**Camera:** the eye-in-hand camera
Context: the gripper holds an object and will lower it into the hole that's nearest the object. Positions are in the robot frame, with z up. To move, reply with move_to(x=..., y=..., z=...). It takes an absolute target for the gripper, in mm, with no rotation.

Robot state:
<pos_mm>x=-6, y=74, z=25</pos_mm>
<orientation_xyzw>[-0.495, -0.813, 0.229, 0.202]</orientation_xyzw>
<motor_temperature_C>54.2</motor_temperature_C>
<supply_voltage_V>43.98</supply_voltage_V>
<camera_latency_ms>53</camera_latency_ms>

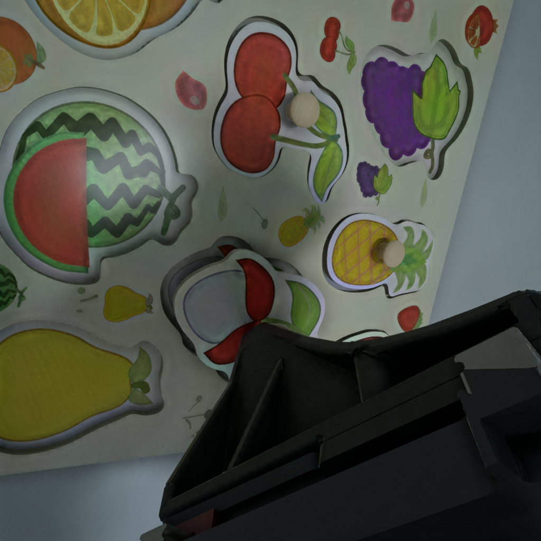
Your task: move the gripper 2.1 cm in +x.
move_to(x=15, y=74, z=25)
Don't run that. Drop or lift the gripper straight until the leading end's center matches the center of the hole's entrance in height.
move_to(x=-6, y=74, z=19)
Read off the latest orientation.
[-0.495, -0.813, 0.229, 0.202]
